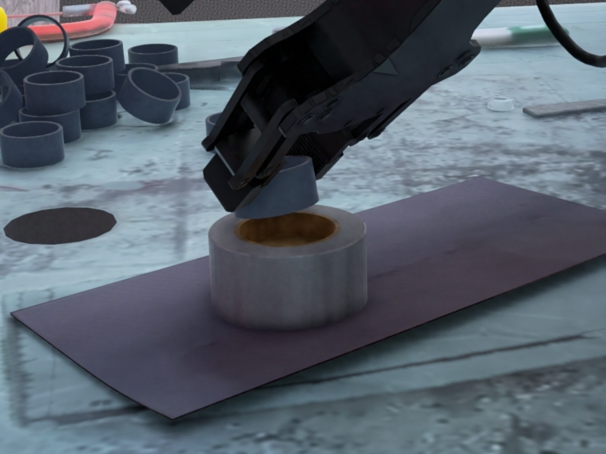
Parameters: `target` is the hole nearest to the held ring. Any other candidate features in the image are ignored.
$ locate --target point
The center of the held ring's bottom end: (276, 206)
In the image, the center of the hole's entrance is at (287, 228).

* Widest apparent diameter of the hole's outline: 97 px
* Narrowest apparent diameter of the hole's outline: 33 px
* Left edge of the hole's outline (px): (238, 230)
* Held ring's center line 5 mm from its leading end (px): (274, 192)
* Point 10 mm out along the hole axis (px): (286, 200)
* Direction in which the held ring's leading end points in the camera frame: [0.18, 0.96, 0.22]
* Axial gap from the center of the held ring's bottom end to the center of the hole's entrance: 5.1 mm
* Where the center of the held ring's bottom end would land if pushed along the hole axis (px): (277, 220)
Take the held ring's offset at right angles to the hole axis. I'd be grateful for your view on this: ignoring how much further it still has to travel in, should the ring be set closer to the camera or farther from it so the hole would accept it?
closer
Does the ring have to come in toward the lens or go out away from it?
in
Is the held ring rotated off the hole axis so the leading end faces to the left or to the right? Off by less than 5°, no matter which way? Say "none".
Right
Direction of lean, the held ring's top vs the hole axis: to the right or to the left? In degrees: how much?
Left, 8.5°
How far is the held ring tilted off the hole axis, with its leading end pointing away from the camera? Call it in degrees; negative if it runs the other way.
-6.8
